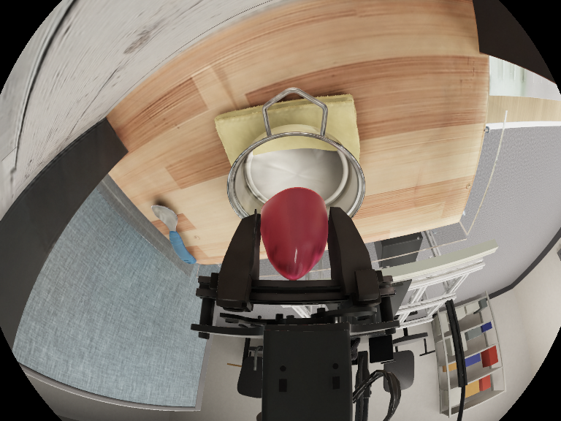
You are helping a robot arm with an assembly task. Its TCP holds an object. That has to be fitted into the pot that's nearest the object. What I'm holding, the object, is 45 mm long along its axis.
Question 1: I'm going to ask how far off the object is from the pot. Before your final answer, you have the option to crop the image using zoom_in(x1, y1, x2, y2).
zoom_in(170, 80, 420, 330)
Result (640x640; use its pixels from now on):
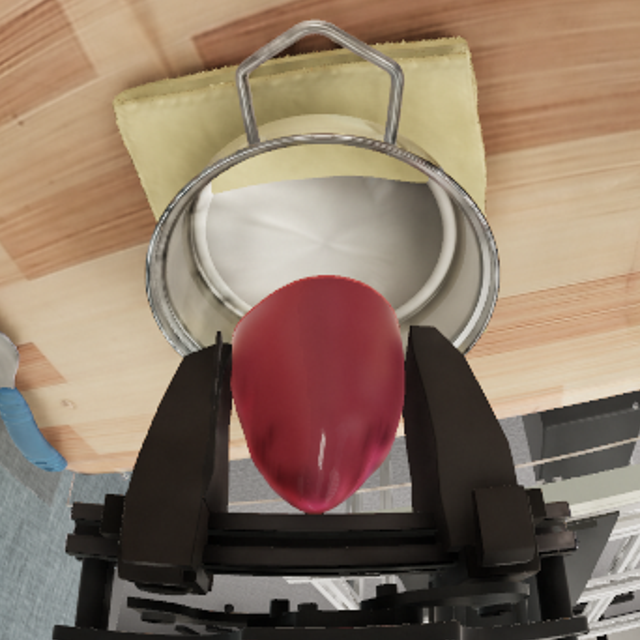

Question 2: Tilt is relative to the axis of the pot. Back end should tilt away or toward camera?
toward

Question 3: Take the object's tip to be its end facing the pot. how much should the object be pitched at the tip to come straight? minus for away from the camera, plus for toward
-7°

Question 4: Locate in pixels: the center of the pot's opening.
(320, 302)

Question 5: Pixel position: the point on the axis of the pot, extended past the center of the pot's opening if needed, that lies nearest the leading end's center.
(317, 357)

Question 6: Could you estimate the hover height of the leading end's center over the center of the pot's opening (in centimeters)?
2.06

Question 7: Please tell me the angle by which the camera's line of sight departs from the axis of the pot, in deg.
42

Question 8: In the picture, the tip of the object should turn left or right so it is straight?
right

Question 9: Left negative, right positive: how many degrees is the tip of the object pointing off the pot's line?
-3°

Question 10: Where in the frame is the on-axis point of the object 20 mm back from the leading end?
(321, 409)

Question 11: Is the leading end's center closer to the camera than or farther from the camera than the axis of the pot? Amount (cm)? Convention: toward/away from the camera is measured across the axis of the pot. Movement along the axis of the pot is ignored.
0.75 cm closer

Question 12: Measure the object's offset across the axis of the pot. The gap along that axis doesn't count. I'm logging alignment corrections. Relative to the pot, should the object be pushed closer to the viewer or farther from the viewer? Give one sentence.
It should be pushed farther from the viewer.

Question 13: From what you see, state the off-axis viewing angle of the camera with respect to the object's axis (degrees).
53

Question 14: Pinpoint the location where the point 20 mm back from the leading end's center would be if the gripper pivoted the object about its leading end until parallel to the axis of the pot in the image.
(315, 403)

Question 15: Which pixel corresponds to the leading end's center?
(318, 336)

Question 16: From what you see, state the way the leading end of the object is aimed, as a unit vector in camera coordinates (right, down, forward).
[0.01, -0.80, 0.60]

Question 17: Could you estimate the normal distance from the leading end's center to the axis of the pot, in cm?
0.75
